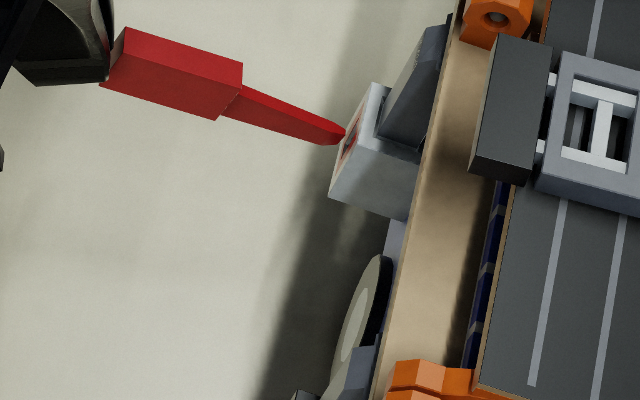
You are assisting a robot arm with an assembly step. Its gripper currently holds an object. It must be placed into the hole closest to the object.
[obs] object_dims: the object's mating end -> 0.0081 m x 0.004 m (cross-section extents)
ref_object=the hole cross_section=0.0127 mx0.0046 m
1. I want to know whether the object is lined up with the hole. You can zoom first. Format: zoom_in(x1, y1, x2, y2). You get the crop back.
zoom_in(200, 60, 370, 230)
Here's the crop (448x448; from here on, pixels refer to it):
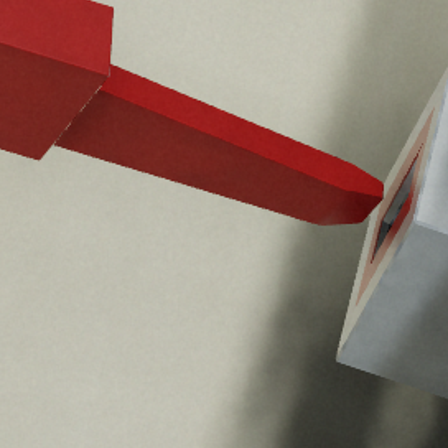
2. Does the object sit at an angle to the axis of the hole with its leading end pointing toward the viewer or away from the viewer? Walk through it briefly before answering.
If it were straight, the object would be seen about 84° from end-on
It's seen about 69° from end-on
Its back end leans 84 - 69 = 15° toward the viewer, so its leading end points away from the viewer
Answer: Away
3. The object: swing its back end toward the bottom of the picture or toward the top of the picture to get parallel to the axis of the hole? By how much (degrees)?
Up, 2 degrees
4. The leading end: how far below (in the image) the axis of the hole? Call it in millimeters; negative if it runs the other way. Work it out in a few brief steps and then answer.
Leading end at (372, 204), hole at (395, 207)
Gap along the axis ≈ 2.0 mm
Pushed straight in, it lands at (390, 210)
Its miss has a component of 4.5 px toward the bottom of the picture
Scale that way ≈ 9.34 px/mm
Offset = 4.5 / 9.34 = 0.5 mm
Answer: 0.5
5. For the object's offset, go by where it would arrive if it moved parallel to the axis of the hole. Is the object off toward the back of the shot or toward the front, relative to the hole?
Toward the back
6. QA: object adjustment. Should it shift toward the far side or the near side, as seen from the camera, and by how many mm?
Near side, 4.1 mm
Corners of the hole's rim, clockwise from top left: (417, 156), (408, 194), (374, 257), (384, 220)
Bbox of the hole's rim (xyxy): [374, 156, 417, 257]
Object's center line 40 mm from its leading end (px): (32, 100)
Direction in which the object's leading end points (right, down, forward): [0.90, 0.26, 0.35]
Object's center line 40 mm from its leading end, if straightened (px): (19, 85)
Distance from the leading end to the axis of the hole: 4.2 mm
